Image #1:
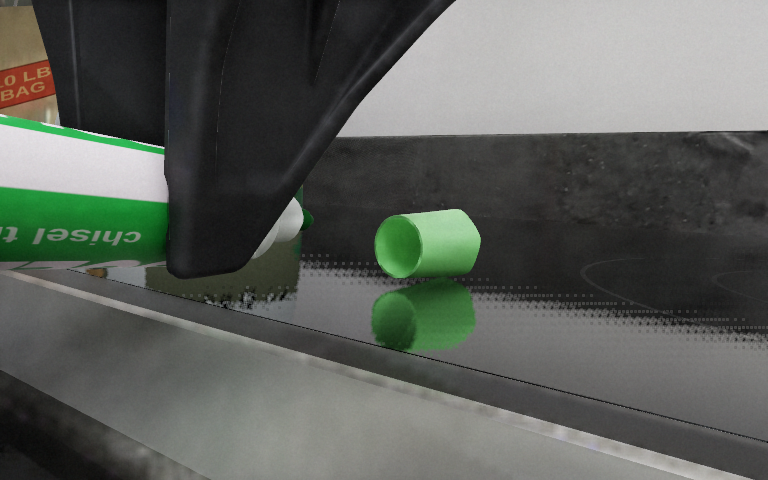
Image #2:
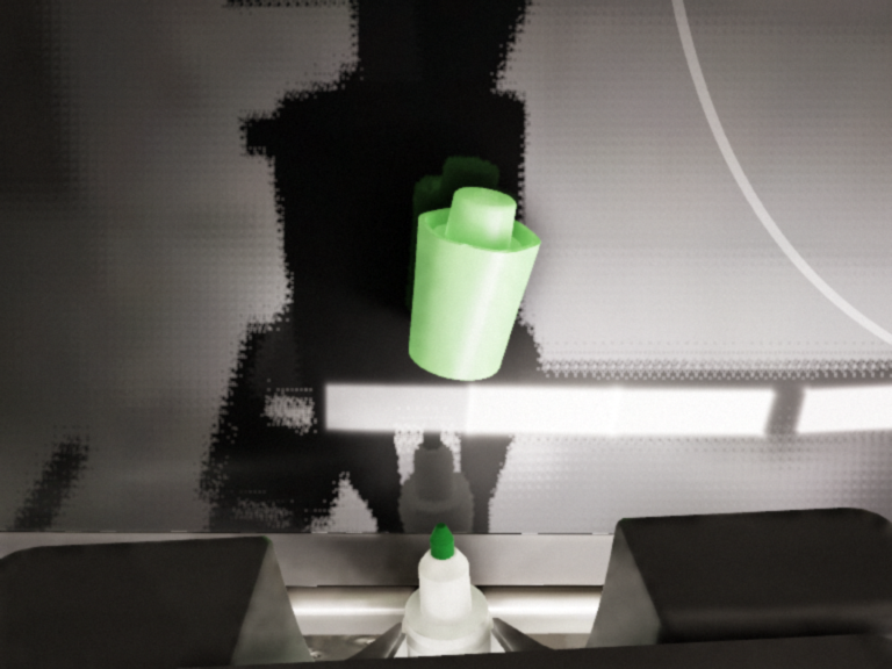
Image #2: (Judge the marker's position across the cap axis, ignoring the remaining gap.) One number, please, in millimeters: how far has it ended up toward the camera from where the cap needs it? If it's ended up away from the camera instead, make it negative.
+6 mm

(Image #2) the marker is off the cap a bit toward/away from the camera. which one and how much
toward, 6 mm

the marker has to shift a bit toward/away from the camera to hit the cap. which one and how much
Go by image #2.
away, 6 mm

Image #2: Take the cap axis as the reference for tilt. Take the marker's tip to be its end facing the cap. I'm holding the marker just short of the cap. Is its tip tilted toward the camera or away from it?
Away from the camera.

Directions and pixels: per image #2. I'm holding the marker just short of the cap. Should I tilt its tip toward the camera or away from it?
Toward the camera.

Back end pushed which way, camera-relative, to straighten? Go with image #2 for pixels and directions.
Away from the camera.

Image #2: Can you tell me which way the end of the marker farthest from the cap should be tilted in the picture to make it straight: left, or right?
Left

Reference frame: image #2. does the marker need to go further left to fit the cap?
yes

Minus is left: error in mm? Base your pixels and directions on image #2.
3 mm

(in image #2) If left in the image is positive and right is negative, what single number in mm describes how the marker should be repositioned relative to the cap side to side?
+3 mm
